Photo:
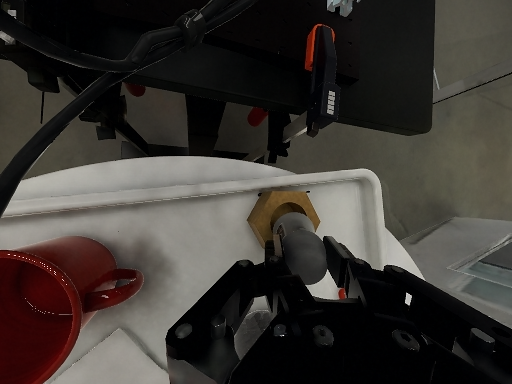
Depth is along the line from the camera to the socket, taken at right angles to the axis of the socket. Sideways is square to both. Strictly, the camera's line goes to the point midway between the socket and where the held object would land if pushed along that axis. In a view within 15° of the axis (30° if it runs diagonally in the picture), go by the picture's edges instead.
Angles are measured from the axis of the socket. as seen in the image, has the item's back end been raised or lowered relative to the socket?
it's been lowered.
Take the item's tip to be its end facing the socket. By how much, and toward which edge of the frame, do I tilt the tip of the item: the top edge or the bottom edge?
17° toward the bottom edge
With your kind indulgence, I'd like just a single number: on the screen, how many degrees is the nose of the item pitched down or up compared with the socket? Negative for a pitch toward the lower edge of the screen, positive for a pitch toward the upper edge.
+17°
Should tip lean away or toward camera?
toward
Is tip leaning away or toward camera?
away
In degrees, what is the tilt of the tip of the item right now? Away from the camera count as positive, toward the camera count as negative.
+14°
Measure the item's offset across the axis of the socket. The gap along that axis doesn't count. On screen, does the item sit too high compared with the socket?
No
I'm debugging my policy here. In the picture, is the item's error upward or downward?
Downward
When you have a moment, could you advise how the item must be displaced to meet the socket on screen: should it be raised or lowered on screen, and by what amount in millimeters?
Raised, 7.8 mm
